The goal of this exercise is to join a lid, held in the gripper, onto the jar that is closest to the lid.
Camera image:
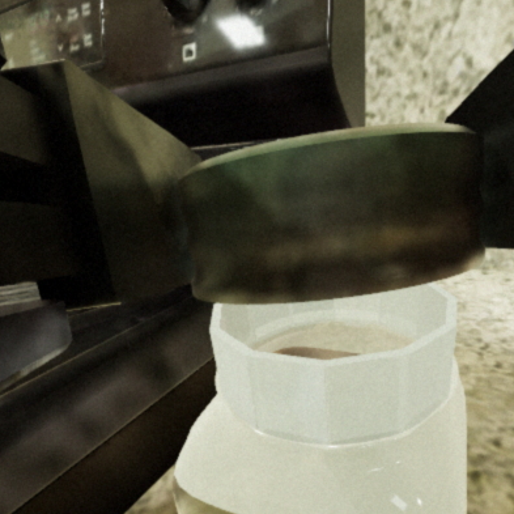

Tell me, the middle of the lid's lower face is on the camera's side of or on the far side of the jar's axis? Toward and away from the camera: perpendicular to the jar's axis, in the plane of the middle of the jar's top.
Far side

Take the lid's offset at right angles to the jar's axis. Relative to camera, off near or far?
Far

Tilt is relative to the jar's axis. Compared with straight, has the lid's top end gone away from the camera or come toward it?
Away

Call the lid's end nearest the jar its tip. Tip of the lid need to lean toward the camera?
No

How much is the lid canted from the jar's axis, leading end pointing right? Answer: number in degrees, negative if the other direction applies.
4

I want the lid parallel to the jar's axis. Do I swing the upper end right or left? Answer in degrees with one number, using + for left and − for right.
-4
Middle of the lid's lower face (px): (333, 269)
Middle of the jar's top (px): (329, 301)
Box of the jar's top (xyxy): [209, 266, 458, 364]
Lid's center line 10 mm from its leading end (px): (326, 205)
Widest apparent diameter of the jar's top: 249 px
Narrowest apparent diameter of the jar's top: 97 px
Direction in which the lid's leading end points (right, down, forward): [0.12, 0.96, 0.25]
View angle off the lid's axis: 82°
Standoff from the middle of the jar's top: 4.7 mm
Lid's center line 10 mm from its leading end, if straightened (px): (330, 205)
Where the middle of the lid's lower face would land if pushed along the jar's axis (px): (334, 296)
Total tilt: 10°
